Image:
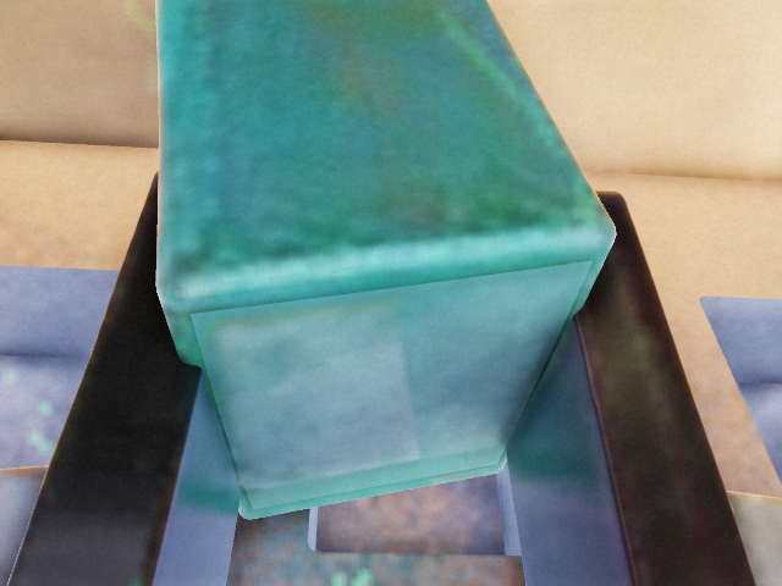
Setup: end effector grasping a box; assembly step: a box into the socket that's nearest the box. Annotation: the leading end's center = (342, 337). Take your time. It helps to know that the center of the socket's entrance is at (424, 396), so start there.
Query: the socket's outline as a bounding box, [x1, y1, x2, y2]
[304, 279, 556, 557]
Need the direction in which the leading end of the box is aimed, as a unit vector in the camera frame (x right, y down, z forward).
[-0.06, 0.62, 0.79]
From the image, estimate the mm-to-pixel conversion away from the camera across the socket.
6.2
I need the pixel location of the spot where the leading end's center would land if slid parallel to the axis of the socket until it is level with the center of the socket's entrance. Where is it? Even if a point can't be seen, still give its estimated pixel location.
(341, 392)
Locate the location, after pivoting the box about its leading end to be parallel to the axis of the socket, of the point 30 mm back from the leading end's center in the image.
(347, 123)
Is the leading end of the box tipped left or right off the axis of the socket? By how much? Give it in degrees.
right, 0.3°
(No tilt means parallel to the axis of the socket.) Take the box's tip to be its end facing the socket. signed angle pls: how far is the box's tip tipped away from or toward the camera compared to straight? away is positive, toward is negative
+4.4°
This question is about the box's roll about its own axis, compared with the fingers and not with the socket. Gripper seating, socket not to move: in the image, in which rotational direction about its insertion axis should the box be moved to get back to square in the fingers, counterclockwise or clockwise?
Clockwise
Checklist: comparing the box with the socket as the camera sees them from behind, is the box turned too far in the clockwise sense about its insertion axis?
No
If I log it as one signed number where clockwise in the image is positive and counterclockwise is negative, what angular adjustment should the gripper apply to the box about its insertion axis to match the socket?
12.2°
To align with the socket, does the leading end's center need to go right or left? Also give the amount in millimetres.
right, 11.2 mm
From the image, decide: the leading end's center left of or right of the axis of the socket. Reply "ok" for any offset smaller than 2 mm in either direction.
left
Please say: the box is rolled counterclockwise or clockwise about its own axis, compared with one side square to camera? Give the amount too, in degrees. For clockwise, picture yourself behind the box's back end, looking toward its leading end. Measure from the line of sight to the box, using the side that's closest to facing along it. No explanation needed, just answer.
counterclockwise, 9.5°
